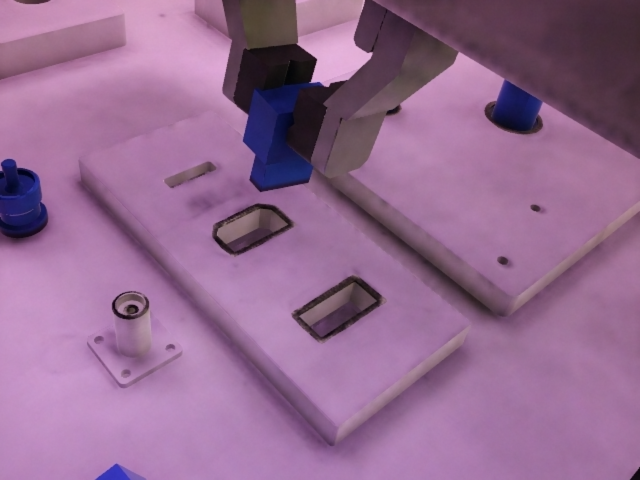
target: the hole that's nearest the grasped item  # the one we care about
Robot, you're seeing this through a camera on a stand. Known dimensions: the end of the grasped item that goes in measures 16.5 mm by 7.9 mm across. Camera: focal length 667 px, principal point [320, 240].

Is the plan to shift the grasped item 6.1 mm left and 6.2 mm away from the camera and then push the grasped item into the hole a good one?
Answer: No. That move goes the wrong way. Tilt the grasped item's top 8° left and 5° towards the camera, pivoting on its lower end. Roll it 7° counterclockwise, as seen from its top. Shift the grasped item 6.1 mm left and 6.2 mm towards the camera. Then slide it straight in.
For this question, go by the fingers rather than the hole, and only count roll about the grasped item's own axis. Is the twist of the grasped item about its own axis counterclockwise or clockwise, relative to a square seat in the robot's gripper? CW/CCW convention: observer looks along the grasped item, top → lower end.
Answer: clockwise
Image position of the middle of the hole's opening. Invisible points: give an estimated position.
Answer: [251, 226]
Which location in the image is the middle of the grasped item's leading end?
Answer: [277, 179]
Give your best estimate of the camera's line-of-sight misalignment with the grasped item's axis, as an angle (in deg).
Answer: 56
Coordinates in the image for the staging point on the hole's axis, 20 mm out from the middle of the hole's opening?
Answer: [255, 171]
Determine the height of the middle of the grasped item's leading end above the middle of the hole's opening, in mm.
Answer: 13.2
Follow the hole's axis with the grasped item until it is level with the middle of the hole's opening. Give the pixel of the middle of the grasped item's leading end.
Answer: [273, 214]
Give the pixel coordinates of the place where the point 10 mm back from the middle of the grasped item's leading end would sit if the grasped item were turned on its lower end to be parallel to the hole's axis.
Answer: [280, 150]
